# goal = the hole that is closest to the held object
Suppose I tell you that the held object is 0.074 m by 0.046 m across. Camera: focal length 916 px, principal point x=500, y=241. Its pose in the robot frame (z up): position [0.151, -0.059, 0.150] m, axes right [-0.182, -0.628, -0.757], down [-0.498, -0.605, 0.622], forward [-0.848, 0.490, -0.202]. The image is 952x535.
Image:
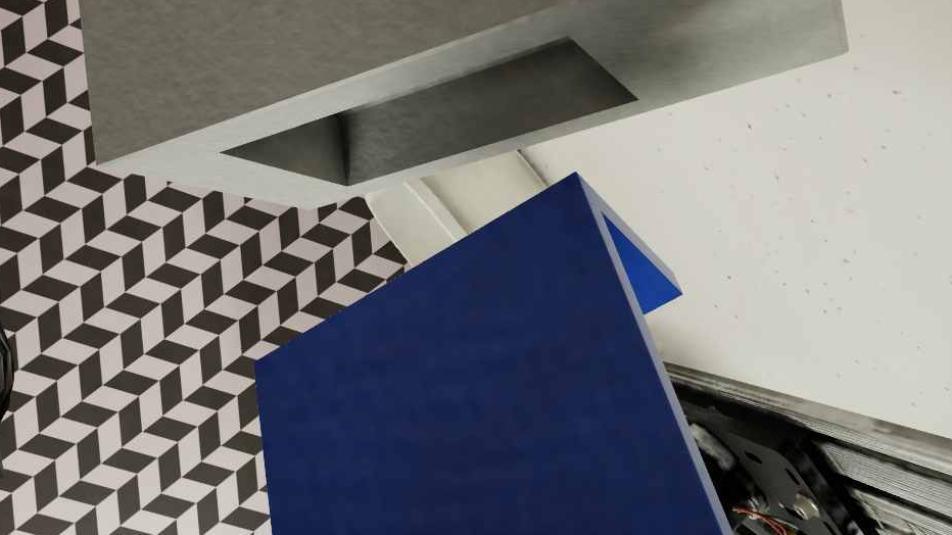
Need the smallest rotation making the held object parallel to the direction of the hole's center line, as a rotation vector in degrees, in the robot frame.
[-8, -11, -23]

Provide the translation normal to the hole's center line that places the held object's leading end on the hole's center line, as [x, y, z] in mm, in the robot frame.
[0.1, -0.1, 0.0]

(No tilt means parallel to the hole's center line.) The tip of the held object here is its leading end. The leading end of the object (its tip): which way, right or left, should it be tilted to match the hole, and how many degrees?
Right, 5°

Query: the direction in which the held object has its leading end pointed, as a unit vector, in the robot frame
[-0.06, 0.91, -0.41]

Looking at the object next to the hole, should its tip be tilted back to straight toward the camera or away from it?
Its tip should be tilted back toward the camera.

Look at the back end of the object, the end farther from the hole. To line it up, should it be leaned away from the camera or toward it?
Away

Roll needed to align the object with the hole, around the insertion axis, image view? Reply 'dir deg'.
cw 2

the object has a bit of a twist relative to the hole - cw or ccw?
ccw

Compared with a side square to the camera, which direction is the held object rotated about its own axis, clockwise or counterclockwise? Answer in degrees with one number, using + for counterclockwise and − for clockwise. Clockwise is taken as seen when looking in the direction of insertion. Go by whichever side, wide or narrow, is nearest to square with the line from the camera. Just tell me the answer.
25

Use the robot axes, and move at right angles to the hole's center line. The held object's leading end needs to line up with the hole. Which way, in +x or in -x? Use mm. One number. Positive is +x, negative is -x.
0.1

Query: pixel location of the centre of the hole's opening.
x=437, y=125

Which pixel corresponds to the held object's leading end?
x=470, y=315

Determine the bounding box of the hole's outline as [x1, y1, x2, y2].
[218, 35, 639, 186]

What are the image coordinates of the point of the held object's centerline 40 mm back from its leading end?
x=522, y=502

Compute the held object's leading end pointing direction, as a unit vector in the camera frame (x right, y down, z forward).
[-0.25, -0.78, 0.58]

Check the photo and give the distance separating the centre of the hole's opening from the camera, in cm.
19.3 cm

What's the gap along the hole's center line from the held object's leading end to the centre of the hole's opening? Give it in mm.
40.4 mm

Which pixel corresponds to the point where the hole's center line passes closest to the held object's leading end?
x=470, y=315

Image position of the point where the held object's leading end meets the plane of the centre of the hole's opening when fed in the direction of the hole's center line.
x=437, y=125

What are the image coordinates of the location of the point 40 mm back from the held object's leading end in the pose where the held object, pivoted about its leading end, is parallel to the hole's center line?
x=505, y=517
